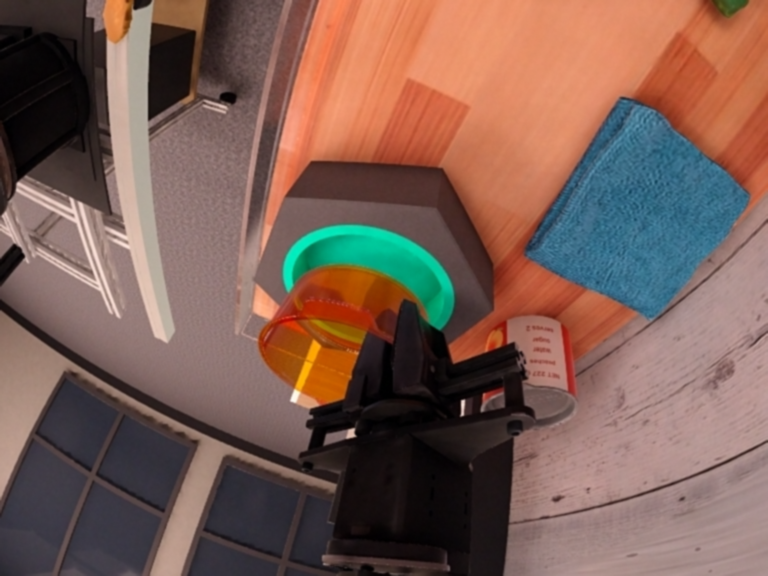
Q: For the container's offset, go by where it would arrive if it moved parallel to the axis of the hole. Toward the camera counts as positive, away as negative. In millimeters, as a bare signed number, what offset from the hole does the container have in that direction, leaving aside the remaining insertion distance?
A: -12.2

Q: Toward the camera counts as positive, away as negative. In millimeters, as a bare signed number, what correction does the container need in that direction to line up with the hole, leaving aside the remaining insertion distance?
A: 12.2
